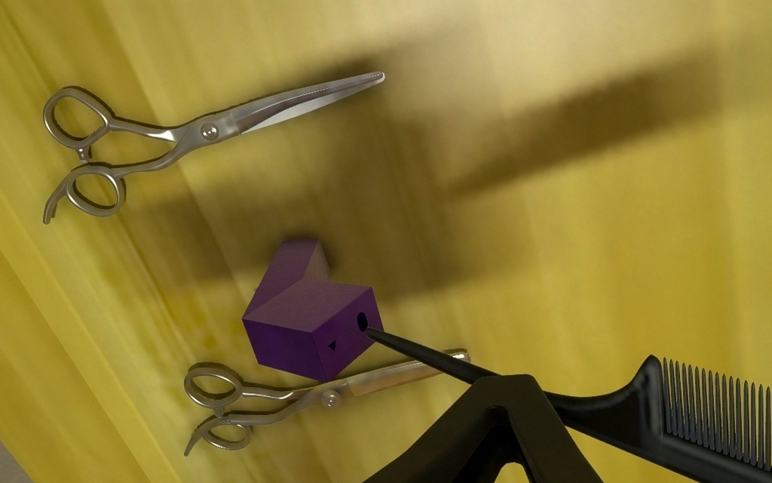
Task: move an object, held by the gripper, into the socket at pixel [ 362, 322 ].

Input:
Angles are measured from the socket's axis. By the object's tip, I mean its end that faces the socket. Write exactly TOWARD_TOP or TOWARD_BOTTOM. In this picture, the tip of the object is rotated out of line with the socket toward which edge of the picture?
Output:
TOWARD_TOP
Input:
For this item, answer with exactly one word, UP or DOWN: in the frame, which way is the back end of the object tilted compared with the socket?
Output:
DOWN
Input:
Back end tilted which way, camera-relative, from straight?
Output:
Toward the camera.
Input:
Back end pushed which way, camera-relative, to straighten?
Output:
Away from the camera.
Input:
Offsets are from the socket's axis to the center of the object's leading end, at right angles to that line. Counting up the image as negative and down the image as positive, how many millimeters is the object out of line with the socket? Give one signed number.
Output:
+3.0 mm
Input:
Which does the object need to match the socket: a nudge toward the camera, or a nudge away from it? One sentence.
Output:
It needs a nudge away from the camera.
